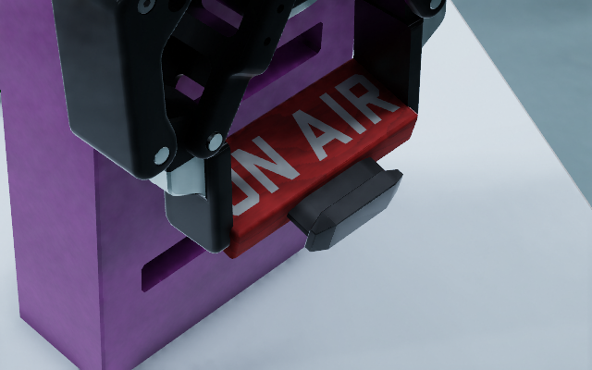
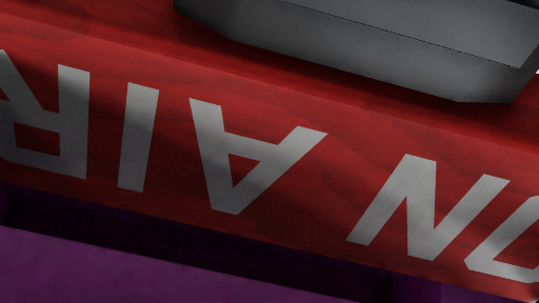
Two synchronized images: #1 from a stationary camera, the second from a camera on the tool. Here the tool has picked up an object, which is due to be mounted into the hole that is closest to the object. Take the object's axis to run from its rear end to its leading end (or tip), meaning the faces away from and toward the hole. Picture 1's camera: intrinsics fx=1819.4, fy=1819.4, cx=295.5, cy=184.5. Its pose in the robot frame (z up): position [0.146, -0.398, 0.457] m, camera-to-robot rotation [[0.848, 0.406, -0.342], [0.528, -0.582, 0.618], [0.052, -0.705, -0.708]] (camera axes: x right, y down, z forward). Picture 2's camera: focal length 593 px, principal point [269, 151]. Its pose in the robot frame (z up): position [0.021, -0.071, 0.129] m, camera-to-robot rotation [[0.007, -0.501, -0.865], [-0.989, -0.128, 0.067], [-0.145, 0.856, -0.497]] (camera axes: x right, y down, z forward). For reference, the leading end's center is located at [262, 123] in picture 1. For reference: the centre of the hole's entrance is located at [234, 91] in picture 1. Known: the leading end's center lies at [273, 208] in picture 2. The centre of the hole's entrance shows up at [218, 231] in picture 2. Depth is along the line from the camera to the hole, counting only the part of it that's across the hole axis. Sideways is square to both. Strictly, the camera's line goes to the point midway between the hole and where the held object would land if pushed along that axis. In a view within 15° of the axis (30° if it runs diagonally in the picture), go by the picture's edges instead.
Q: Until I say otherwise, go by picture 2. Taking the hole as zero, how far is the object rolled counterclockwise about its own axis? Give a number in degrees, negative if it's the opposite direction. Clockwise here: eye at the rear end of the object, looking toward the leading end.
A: 0
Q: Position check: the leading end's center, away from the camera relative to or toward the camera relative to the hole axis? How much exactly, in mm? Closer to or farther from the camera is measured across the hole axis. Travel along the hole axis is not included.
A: toward, 0.4 mm
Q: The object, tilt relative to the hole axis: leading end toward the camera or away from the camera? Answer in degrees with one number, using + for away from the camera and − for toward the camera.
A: -10
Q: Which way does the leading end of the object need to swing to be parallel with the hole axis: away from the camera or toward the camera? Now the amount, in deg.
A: away, 10°
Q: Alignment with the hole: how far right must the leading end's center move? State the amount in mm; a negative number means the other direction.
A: -5.4
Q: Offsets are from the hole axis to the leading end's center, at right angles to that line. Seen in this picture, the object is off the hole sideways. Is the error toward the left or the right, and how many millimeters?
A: Toward the right, 5.4 mm
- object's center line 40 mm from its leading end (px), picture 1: [358, 213]
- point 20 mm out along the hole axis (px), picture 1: [281, 125]
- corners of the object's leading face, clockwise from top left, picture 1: [170, 171], [354, 54], [346, 80], [164, 196]
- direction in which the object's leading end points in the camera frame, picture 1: [-0.68, -0.65, 0.33]
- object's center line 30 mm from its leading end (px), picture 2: [356, 35]
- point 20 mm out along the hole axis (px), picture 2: [242, 177]
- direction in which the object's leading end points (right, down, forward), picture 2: [-0.25, 0.61, 0.75]
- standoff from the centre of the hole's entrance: 17.0 mm
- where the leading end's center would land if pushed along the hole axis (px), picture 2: [248, 249]
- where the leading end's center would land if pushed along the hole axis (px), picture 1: [221, 94]
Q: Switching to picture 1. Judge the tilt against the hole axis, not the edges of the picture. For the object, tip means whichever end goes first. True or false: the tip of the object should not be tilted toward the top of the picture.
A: True
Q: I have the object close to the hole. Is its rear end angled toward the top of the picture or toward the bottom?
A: Bottom
